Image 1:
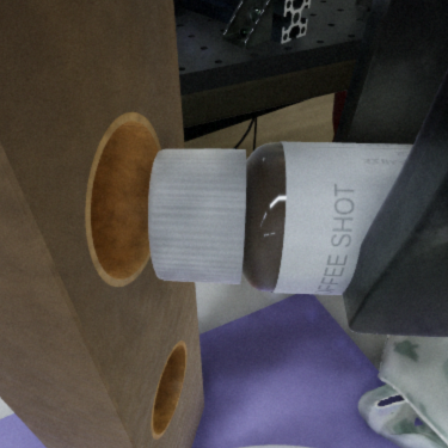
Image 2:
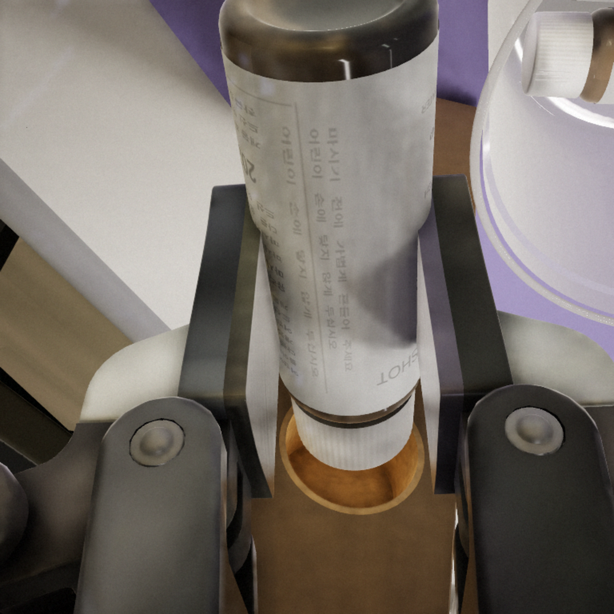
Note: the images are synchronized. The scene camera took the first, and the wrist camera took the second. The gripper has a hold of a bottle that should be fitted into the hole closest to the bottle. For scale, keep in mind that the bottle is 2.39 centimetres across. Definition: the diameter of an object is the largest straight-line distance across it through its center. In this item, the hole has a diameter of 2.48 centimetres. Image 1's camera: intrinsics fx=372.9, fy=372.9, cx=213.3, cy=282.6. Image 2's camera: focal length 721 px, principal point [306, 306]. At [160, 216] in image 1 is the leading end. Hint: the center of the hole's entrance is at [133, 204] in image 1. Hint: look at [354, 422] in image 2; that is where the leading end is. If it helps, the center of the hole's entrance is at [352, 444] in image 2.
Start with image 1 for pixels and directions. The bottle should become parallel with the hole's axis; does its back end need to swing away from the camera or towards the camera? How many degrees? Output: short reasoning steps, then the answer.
If it were straight, the bottle would be seen about 69° from end-on
It's seen about 80° from end-on
Its back end leans 80 - 69 = 11° away from the camera, so its leading end points towards the camera
Answer: Towards, 11°

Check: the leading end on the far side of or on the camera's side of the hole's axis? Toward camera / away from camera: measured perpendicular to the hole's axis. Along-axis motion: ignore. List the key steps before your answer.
Image 1: leading end at [160, 216], hole at [133, 204]
Image 2: leading end at [354, 422], hole at [352, 444]
Let g be the gap along the axis, d the offset away from image 1's camera, and s the offset downward in image 1
s ≈ 1.3 mm
In image 1 it looks 4.5 mm out along the axis: 0.9 g + 0.43 d = 4.5
In image 2 it looks -1.0 mm across the axis (right is positive): -0.87 d + 0.49 s = -1.0
Solving: g = 4.1 mm, d = 1.9 mm
Answer: Far side

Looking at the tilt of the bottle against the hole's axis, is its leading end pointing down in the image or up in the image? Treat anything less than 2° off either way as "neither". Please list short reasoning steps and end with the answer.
Leading end at [160, 216]
30 mm back along its center line: [343, 221]
If it were straight, that would be at [348, 247]
The difference has a component of 25.3 px up in the image
At about 6.55 px/mm, that's 25.3 / 6.55 = 3.9 mm
Its back end leans asin(3.9 / 30) = 7° that way, so its leading end points down in the image
Answer: Down

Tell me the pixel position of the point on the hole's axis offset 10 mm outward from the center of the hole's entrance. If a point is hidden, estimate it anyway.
[191, 213]

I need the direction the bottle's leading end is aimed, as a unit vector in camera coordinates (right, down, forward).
[-1.00, -0.03, 0.03]

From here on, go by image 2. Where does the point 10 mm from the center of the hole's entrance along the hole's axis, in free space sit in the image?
[363, 416]

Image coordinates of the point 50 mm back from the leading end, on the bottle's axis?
[339, 203]

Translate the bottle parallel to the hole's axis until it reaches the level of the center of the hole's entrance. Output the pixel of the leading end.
[350, 434]

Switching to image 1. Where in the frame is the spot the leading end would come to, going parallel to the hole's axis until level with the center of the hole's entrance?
[137, 212]
